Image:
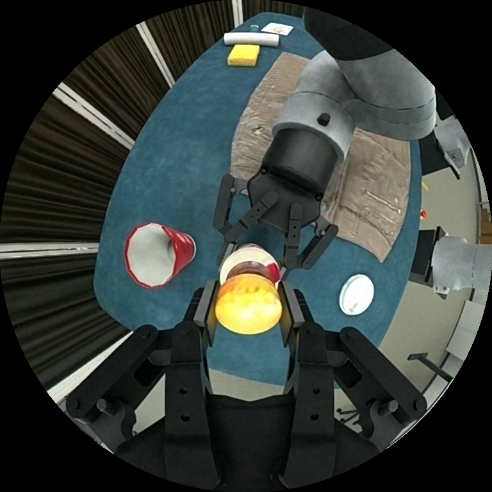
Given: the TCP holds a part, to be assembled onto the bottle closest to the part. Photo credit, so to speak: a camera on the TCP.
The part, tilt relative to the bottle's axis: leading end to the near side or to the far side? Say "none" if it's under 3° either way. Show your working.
If it were straight, the part would be seen about 20° from end-on
It's seen about 38° from end-on
Its back end leans 38 - 20 = 18° to the far side, so its leading end points to the near side
Answer: near side
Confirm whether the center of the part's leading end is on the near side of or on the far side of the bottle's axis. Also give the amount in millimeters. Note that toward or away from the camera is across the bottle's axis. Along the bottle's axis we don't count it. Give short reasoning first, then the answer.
Leading end at [247, 297], bottle at [250, 292]
Gap along the axis ≈ 5.6 mm
Pushed straight on, it lands at [247, 295]
Its miss has a component of 2.7 px to the far side
Scale that way ≈ 1.39 px/mm
Offset = 2.7 / 1.39 = 1.9 mm
Answer: far side, 1.9 mm
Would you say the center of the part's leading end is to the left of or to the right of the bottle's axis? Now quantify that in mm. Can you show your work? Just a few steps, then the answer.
Leading end at [247, 297], bottle at [250, 292]
Gap along the axis ≈ 5.6 mm
Pushed straight on, it lands at [247, 295]
Its miss has a component of 2.6 px left
Scale that way ≈ 1.48 px/mm
Offset = 2.6 / 1.48 = 1.8 mm
Answer: left, 1.8 mm
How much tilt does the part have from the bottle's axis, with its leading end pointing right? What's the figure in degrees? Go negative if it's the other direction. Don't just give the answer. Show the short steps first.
Leading end at [247, 297]
10 mm back along its center line: [247, 307]
If it were straight, that would be at [247, 303]
The difference has a component of 0.2 px right
At about 1.69 px/mm, that's 0.2 / 1.69 = 0.1 mm
Its back end leans asin(0.1 / 10) = 1° that way, so its leading end points left
Answer: -1
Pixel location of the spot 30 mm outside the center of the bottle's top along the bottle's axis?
[250, 310]
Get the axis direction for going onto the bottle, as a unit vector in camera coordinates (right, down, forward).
[0.02, -0.04, 1.00]
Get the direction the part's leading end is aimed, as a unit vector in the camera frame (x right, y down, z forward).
[0.00, -0.35, 0.94]
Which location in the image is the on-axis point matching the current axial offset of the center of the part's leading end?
[250, 294]
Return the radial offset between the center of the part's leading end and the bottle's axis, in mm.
2.6 mm
